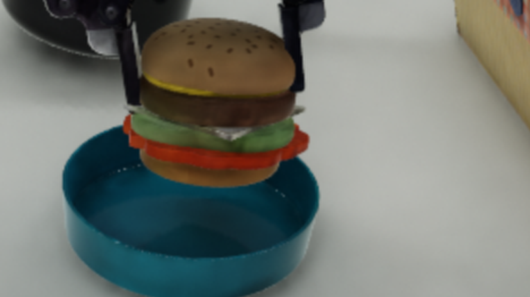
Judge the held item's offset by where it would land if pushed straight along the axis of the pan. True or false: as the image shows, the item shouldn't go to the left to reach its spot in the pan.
False
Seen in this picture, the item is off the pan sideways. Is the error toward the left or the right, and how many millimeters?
Toward the right, 6 mm
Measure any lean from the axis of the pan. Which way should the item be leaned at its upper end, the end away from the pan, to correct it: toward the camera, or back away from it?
Toward the camera
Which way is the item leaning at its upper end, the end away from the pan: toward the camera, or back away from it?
Back away from it
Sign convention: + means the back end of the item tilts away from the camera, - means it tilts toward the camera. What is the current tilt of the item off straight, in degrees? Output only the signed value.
+12
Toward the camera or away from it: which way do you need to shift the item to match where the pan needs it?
Toward
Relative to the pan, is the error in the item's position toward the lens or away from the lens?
Away from the lens
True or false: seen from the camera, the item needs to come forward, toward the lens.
True
